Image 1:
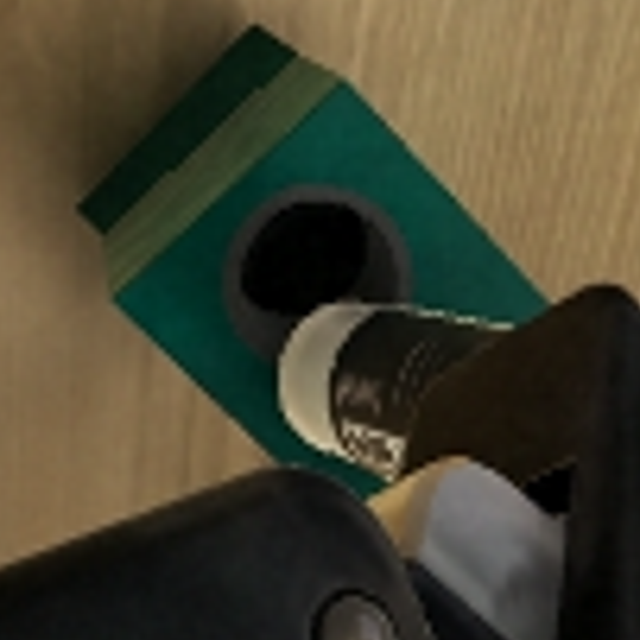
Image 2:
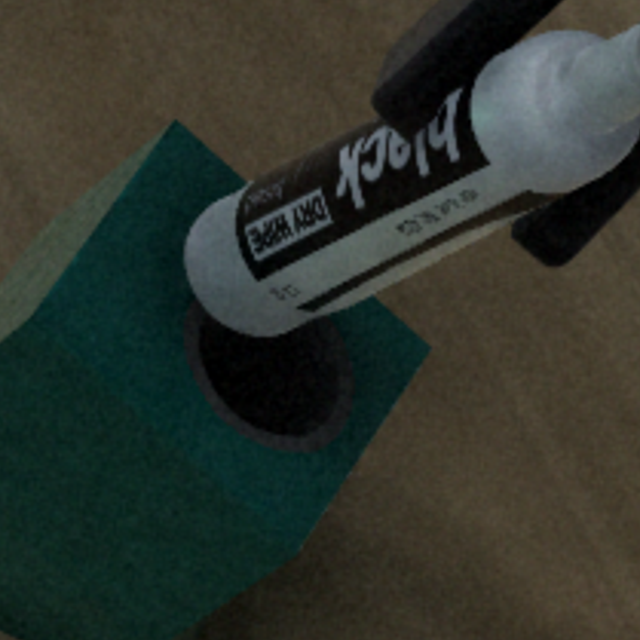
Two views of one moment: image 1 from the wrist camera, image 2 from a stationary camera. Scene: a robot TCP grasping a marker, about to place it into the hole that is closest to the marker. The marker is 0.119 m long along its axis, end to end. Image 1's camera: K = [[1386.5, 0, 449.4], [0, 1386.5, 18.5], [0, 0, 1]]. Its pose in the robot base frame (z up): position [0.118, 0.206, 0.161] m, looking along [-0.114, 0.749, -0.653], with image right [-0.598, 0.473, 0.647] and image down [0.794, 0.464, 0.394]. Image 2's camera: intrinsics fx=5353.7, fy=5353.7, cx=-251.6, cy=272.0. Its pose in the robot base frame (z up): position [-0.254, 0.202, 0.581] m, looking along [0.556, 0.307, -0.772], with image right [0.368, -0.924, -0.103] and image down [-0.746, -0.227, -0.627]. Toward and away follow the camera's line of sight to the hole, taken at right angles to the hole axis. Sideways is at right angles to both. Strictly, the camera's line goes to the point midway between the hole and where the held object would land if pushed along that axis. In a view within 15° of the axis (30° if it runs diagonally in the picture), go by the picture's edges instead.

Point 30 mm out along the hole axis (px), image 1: x=373, y=347
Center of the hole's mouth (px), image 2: x=268, y=364
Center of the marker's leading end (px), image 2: x=250, y=267
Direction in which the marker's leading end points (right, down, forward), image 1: [-0.43, 0.12, 0.89]
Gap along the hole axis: 4.8 mm
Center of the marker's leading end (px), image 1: x=348, y=375
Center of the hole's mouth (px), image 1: x=322, y=277
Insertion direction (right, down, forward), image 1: [-0.27, -0.06, 0.96]
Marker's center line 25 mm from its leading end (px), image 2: x=332, y=225
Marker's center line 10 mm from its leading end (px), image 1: x=379, y=384

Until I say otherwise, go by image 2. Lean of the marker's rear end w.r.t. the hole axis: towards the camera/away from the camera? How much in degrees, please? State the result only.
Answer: Towards, 14°

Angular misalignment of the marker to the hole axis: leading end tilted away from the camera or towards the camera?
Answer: Away
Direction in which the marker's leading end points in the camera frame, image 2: [-0.31, 0.20, 0.93]
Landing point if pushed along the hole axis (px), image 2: x=231, y=282
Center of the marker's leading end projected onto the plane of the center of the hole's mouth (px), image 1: x=340, y=363
